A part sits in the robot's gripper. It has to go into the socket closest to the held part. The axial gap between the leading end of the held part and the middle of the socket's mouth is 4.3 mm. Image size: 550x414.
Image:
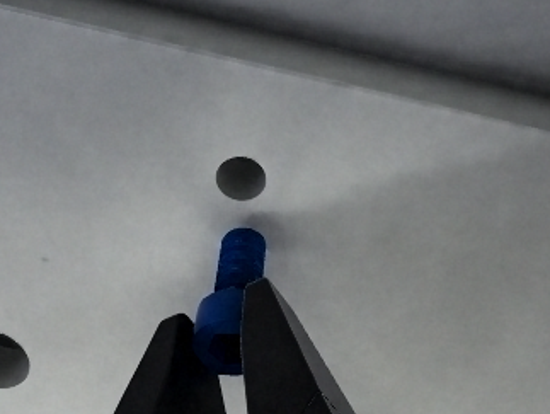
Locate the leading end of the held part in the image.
(243, 243)

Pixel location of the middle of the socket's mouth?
(240, 179)

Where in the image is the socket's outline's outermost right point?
(265, 183)

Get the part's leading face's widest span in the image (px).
45 px

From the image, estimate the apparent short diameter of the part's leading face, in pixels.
35 px

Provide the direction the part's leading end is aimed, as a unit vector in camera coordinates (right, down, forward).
[0.12, -0.65, 0.75]

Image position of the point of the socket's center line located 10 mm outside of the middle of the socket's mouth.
(235, 208)

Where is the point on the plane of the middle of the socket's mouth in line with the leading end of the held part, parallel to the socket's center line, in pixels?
(246, 230)

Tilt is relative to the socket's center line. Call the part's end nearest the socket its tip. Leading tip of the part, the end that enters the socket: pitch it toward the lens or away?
Away

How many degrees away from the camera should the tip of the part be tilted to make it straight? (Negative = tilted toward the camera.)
3°

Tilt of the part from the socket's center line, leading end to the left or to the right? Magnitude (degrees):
left, 2 deg

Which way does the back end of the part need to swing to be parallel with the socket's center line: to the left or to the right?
left

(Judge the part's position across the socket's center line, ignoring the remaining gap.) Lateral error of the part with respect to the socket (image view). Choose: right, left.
Right

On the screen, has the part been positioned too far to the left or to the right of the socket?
It has been positioned too far to the right.

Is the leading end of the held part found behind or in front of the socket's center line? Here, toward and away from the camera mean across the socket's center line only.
behind
